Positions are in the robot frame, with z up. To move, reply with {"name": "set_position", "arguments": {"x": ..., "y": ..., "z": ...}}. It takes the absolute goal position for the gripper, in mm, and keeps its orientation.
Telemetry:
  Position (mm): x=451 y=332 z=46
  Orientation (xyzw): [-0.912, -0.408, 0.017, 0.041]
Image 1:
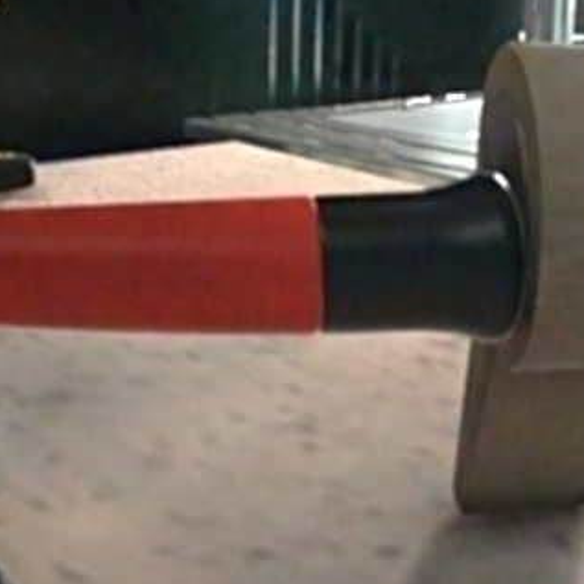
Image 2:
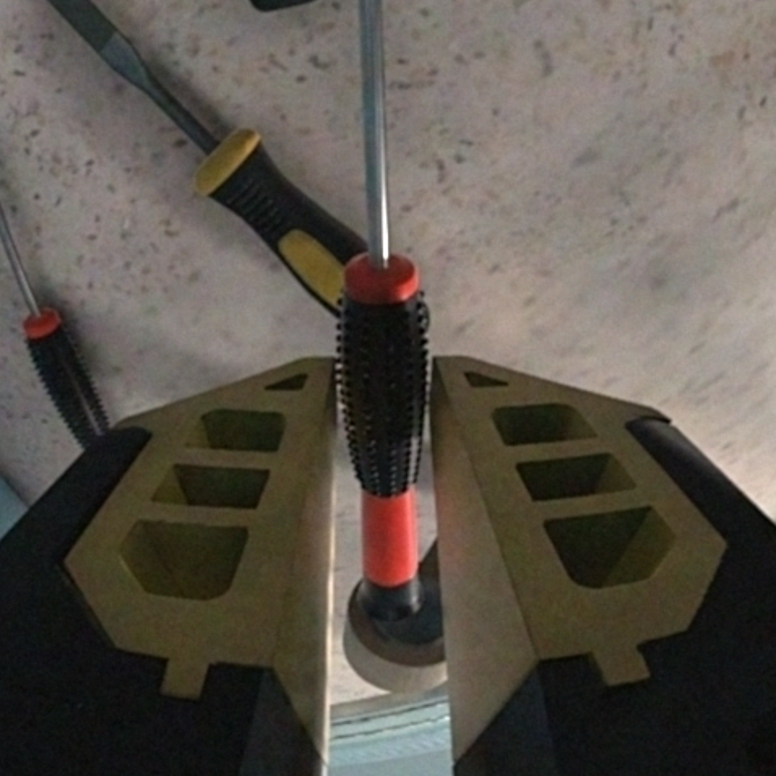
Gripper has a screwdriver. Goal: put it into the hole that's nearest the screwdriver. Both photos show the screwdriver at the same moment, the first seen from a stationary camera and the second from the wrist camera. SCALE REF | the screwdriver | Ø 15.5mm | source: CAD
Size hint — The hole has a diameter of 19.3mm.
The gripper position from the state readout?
x=451 y=332 z=46
